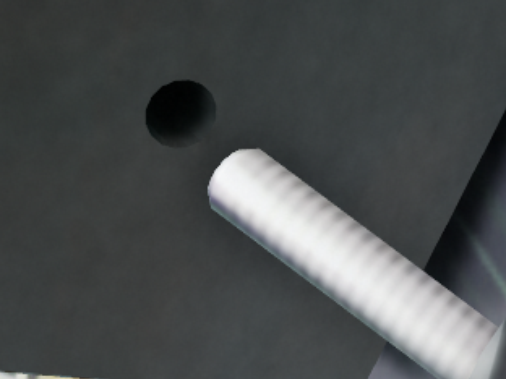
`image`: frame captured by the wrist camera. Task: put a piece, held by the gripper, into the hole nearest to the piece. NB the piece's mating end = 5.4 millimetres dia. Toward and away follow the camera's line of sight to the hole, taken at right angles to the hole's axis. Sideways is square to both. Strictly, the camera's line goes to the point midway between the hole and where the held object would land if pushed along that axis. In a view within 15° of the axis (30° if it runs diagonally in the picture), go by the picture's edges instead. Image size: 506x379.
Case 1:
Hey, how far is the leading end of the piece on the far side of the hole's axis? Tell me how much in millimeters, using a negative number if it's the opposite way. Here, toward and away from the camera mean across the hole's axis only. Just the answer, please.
-3.9
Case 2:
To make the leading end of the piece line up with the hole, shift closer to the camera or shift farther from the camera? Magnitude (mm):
farther, 3.9 mm
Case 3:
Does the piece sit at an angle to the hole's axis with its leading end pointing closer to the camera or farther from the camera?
closer
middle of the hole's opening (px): [181, 114]
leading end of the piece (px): [228, 173]
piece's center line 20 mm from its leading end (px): [449, 339]
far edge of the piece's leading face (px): [237, 185]
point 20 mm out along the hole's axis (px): [295, 219]
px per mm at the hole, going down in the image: 11.9
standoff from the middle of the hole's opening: 15.9 mm
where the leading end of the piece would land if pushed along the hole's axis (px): [142, 91]
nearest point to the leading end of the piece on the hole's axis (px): [269, 195]
